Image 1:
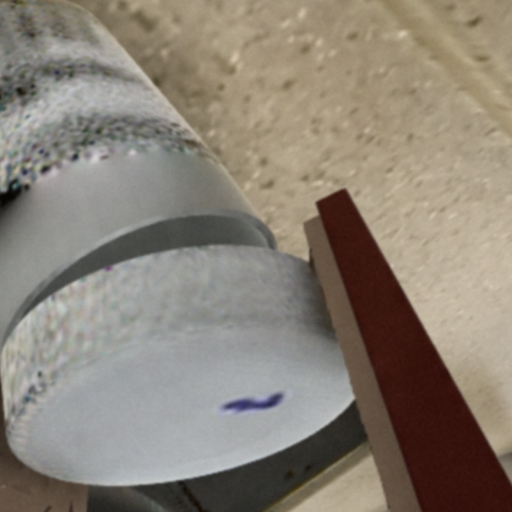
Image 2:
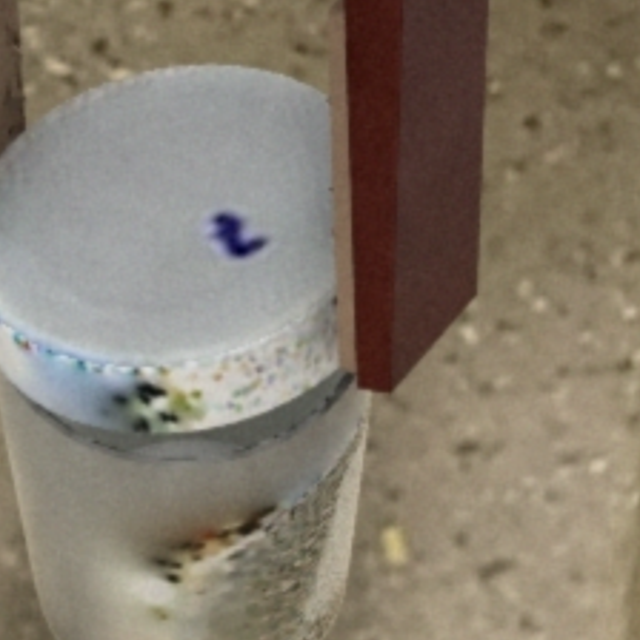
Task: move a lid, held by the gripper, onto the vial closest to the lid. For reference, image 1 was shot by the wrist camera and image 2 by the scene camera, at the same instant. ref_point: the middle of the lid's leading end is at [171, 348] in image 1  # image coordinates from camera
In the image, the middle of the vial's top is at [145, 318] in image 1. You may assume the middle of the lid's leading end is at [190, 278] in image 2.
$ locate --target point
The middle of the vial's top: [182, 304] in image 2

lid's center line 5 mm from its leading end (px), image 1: [179, 384]
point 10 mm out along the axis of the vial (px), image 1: [179, 382]
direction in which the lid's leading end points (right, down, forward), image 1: [-0.15, -0.80, 0.58]
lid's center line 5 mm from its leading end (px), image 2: [181, 244]
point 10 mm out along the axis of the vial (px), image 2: [180, 247]
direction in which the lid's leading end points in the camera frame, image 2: [0.14, 0.68, 0.72]
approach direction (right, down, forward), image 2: [-0.03, 0.56, 0.83]
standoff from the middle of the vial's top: 5.4 mm
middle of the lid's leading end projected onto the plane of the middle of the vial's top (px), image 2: [191, 309]
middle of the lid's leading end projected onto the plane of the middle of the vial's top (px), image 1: [153, 315]
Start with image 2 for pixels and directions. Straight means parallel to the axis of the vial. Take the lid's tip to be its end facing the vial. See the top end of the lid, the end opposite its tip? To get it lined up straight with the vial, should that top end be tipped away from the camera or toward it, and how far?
Toward the camera, 10 degrees.
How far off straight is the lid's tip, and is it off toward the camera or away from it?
10°, toward the camera
